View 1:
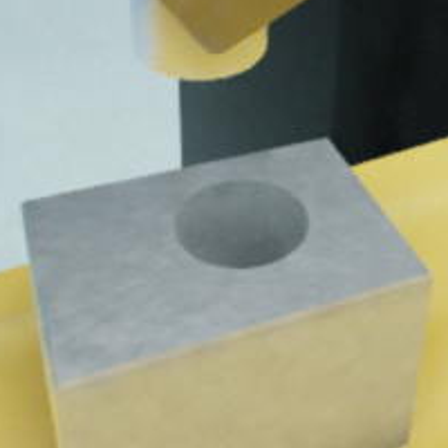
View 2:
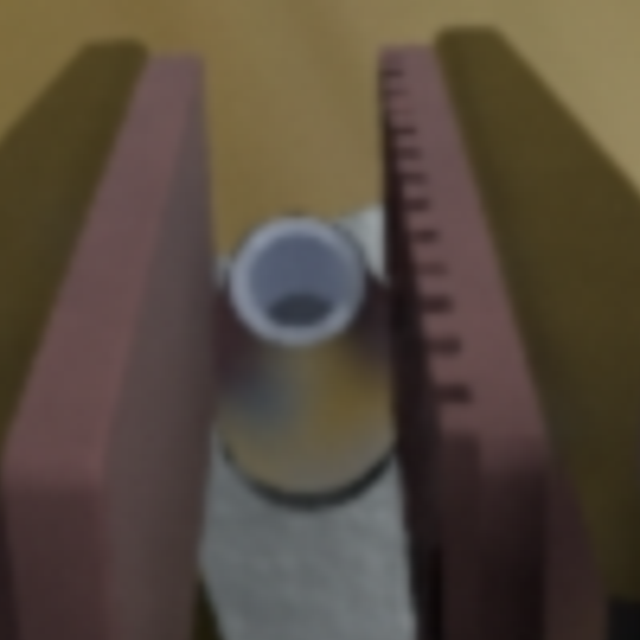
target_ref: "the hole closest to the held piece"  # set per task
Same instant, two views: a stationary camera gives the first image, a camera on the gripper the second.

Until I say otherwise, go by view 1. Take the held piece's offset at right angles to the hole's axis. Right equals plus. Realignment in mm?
3.9 mm

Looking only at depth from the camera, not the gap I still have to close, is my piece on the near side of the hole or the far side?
It's on the near side.

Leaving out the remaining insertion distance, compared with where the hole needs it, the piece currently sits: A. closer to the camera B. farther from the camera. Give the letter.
A

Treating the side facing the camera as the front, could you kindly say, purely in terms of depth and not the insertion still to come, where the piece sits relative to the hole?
In front of it
